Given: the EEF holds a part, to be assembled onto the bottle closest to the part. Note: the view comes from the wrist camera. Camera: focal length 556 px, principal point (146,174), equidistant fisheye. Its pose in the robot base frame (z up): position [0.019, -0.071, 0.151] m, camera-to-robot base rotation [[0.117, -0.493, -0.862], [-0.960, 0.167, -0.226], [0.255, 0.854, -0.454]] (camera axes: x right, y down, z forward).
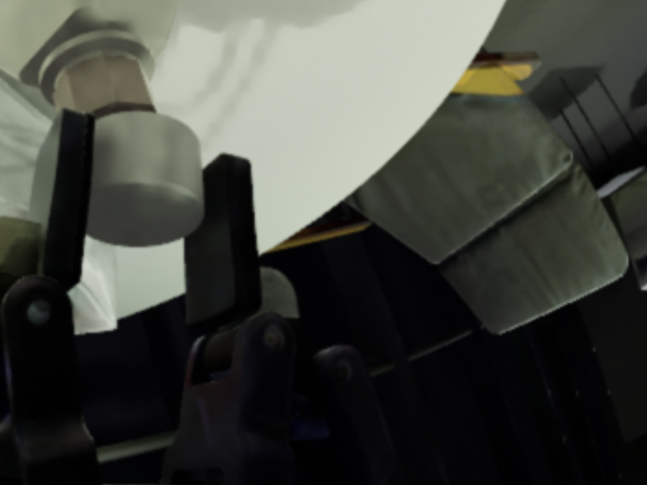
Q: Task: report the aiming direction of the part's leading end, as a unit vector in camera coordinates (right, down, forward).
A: [-0.01, -0.83, 0.56]
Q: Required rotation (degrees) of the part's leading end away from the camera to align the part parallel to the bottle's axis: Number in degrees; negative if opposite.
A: -8
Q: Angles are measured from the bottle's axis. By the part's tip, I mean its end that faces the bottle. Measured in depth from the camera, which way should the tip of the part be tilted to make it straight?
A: Toward the camera
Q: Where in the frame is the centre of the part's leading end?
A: (137,152)
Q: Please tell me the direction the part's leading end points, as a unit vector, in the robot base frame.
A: [-0.08, -0.26, -0.96]
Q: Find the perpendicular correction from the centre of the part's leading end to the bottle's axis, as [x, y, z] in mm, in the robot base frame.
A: [0.1, 4.3, 0.0]
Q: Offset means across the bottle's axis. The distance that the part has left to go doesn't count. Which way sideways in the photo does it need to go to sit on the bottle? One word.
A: left
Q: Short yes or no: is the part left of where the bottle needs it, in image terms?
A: No
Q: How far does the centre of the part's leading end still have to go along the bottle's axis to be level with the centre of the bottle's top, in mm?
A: 6.3 mm
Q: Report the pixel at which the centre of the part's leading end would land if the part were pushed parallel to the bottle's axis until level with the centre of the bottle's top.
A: (130,131)
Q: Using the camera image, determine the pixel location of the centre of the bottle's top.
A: (113,133)
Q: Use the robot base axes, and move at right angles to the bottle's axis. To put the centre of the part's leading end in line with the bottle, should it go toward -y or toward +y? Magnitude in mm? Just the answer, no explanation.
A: 4.3 mm +y
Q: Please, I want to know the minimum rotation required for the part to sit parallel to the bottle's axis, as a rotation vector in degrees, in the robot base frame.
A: [15, -4, 0]
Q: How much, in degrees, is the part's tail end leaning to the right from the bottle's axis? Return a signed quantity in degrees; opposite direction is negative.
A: -14
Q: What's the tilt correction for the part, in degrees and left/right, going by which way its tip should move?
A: 14° left
